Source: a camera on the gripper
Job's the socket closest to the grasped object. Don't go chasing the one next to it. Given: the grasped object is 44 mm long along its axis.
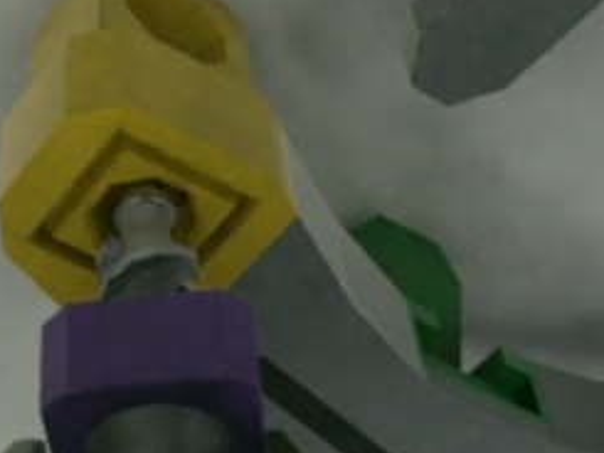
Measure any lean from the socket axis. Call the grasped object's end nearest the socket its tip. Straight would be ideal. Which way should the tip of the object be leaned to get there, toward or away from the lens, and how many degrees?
Away from the lens, 4°

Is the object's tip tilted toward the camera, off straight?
Yes.

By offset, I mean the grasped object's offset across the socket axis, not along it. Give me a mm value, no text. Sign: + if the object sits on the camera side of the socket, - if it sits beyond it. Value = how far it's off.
4.4

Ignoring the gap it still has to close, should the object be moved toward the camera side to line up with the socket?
No
